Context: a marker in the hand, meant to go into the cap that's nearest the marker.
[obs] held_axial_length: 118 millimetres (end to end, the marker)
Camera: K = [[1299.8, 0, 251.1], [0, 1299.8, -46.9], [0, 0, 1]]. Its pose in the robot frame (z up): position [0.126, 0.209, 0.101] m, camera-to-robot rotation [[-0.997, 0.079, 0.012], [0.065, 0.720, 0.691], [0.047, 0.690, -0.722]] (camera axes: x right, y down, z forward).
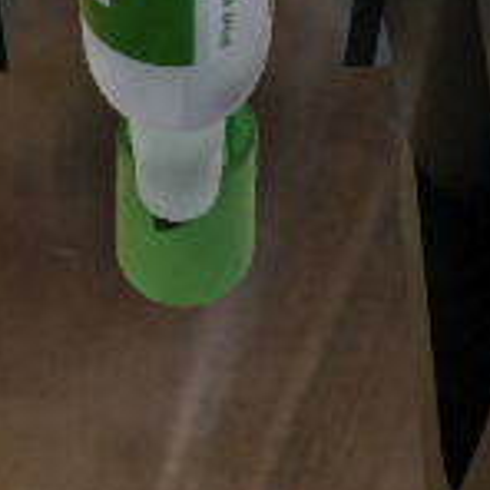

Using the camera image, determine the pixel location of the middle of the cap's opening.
[187, 126]
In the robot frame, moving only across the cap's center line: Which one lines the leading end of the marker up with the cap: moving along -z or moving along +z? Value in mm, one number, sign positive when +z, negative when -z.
-14.5
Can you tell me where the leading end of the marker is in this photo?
[170, 225]
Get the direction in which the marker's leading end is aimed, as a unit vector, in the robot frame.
[0.10, 0.99, -0.05]
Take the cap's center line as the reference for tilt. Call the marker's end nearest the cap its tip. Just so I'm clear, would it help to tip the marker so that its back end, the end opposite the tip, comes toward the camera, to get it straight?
No
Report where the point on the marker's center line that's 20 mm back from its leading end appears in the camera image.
[168, 109]
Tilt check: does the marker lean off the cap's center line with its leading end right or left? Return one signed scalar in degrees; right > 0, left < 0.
+1
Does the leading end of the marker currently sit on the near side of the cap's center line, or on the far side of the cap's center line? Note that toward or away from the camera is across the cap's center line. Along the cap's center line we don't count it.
Near side
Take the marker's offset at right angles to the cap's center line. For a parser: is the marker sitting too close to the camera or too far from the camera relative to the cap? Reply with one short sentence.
It is too close to the camera.
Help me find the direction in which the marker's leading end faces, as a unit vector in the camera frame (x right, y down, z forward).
[-0.04, 0.69, 0.72]
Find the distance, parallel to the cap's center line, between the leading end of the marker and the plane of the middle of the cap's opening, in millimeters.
2.0 mm
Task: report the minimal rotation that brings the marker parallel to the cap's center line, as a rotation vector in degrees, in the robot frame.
[3, 0, -1]
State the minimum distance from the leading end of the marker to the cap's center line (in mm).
14.7 mm
